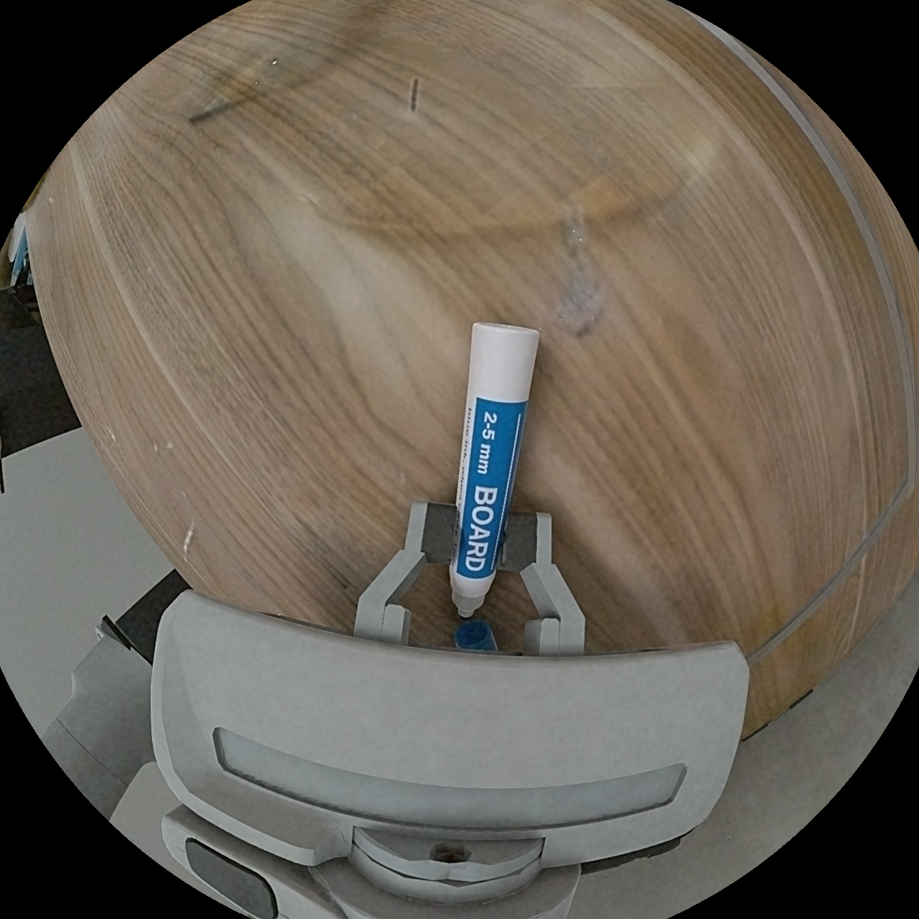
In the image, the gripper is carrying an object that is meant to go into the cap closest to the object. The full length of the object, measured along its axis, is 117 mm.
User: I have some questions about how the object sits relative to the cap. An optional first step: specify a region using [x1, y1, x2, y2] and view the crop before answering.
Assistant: [410, 550, 540, 680]
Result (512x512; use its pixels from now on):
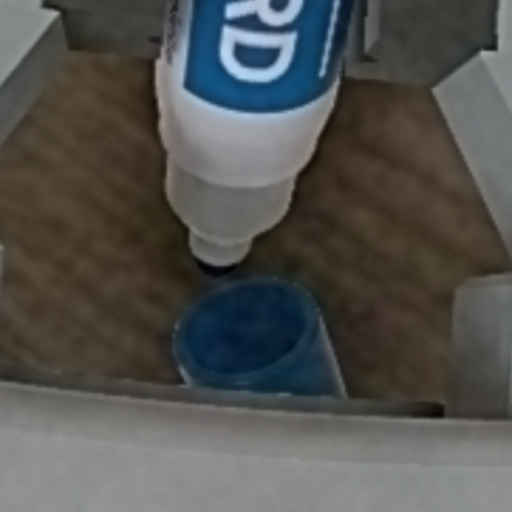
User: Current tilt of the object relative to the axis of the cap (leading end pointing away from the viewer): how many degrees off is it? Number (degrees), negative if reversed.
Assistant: 14
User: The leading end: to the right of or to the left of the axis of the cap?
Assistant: Left
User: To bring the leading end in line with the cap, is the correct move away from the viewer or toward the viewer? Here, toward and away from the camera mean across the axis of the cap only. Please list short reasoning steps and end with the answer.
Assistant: Leading end at (213, 277), cap at (245, 328)
Gap along the axis ≈ 10.6 mm
Pushed straight in, it lands at (237, 339)
Its miss has a component of 8.3 px toward the viewer
Scale that way ≈ 5.89 px/mm
Offset = 8.3 / 5.89 = 1.4 mm
Answer: Away
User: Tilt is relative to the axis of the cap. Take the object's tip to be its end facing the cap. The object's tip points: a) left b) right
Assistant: a
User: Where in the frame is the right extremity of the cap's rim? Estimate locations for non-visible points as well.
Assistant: (304, 306)
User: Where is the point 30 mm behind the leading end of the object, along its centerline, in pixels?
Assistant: (244, 88)
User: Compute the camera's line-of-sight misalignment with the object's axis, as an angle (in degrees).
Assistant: 38 deg
